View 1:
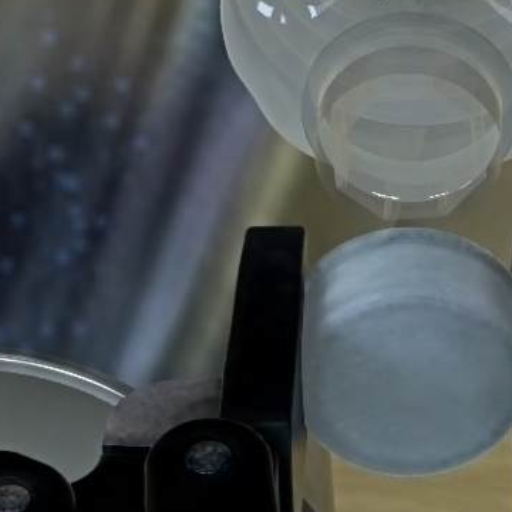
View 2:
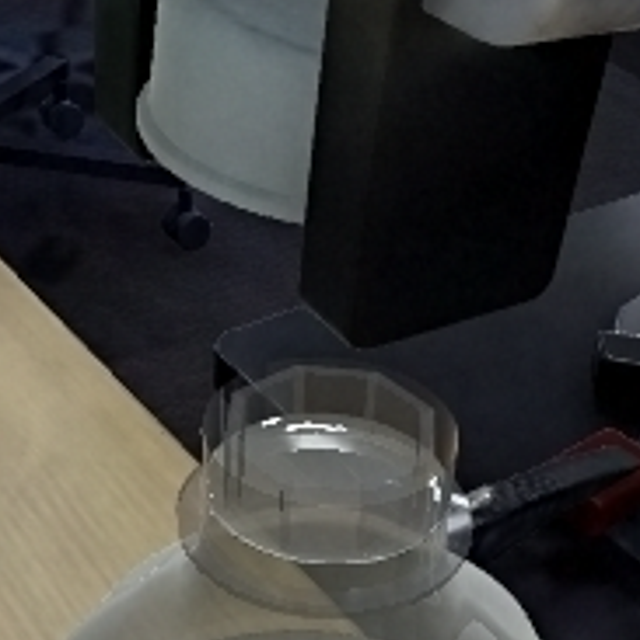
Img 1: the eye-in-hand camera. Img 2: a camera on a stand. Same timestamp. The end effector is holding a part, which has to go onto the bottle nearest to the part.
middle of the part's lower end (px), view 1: [407, 329]
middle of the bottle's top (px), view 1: [407, 156]
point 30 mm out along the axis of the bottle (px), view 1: [400, 295]
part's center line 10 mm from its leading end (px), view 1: [409, 380]
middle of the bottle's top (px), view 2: [332, 425]
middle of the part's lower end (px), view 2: [314, 143]
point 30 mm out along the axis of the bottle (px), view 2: [350, 138]
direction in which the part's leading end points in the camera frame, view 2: [-0.21, 0.73, 0.65]
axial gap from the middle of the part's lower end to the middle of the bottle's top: 30.9 mm
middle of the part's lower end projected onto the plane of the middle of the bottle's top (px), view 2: [300, 442]
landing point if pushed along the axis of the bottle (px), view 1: [413, 183]

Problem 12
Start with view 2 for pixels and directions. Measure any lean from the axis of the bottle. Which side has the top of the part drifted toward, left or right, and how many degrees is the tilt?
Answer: Right, 5°

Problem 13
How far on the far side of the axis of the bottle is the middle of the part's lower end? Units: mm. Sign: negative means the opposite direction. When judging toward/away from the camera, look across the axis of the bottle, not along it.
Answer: -3.3

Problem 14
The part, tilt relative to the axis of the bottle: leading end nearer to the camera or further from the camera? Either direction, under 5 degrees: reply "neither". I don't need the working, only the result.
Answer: neither

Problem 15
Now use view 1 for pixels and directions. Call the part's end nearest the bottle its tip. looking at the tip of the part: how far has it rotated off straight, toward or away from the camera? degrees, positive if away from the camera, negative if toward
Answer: +4°

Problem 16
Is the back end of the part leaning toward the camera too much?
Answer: Yes
